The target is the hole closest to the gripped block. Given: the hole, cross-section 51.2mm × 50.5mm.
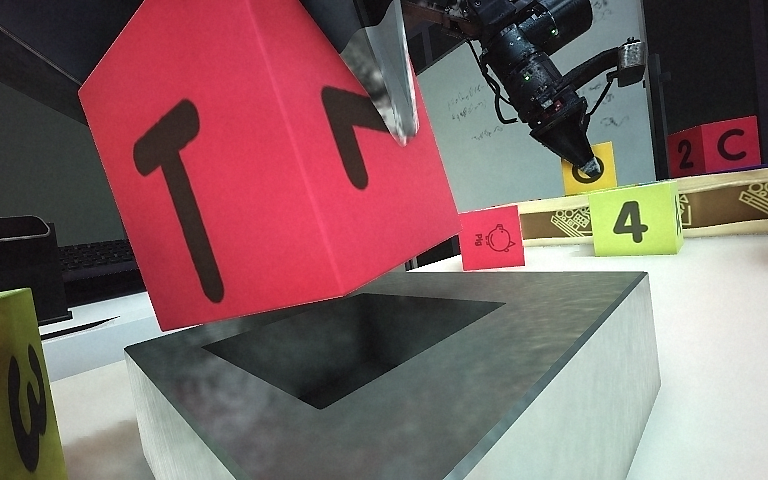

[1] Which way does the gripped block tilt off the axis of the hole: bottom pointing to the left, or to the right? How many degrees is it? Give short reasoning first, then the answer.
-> Bottom at (326,277)
50 mm back along its center line: (256,61)
If it were straight, that would be at (290,52)
The difference has a component of 35.1 px to the left
At about 4.69 px/mm, that's 35.1 / 4.69 = 7.5 mm
Its tail end leans asin(7.5 / 50) = 9° that way, so its bottom points to the right
Answer: right, 9°

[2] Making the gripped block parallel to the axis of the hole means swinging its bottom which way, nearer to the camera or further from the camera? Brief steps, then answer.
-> If it were straight, the gripped block would be seen about 83° from end-on
It's seen about 85° from end-on
Its tail end leans 85 - 83 = 2° further from the camera, so its bottom points nearer to the camera
Answer: further

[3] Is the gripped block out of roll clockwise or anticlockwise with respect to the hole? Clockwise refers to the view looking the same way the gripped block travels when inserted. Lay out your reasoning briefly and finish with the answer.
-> Across its bottom, its midline runs from (258,294) to (423,253)
Matched to the hole, that would run from (278,286) to (405,262)
So it's rolled about 15° anticlockwise
Answer: anticlockwise

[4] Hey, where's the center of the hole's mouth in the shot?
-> (351,325)

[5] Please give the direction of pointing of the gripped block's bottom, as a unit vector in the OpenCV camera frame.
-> [0.30, 0.95, 0.04]

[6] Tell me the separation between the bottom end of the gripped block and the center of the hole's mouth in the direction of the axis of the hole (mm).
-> 11.9 mm

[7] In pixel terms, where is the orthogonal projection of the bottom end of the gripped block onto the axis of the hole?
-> (343,274)

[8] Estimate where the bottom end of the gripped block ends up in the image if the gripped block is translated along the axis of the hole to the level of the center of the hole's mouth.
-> (335,328)

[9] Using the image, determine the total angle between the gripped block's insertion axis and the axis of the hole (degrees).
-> 9°
